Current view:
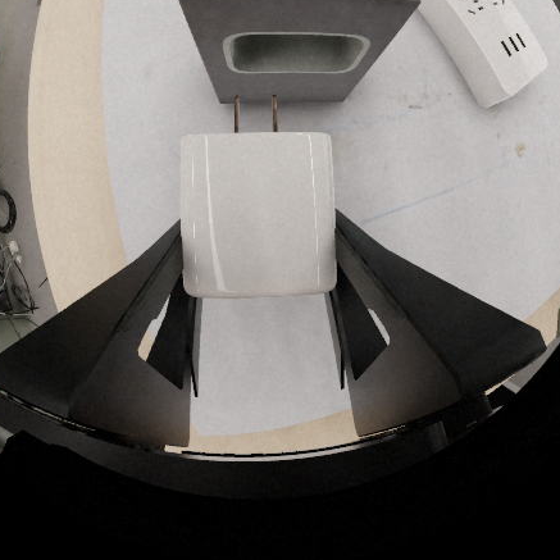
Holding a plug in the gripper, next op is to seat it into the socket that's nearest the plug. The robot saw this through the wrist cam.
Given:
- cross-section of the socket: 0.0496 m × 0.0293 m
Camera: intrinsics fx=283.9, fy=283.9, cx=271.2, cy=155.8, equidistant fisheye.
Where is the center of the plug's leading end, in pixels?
x=255, y=95
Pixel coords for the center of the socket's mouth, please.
x=295, y=55
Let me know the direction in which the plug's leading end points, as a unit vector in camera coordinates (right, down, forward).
[-0.03, -0.98, 0.18]
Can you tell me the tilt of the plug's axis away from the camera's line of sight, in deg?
68°
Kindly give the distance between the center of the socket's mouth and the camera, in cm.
11.1 cm
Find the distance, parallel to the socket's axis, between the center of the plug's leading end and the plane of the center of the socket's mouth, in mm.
17.8 mm
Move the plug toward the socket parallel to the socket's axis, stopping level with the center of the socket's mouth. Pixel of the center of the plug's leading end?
x=254, y=52
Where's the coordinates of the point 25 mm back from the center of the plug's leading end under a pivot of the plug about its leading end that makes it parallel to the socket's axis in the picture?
x=256, y=166
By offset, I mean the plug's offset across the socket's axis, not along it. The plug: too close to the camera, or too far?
Too close
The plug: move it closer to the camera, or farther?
Farther
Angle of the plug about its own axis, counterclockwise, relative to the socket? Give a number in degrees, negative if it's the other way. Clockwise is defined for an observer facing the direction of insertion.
-2
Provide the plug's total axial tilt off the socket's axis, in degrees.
1°
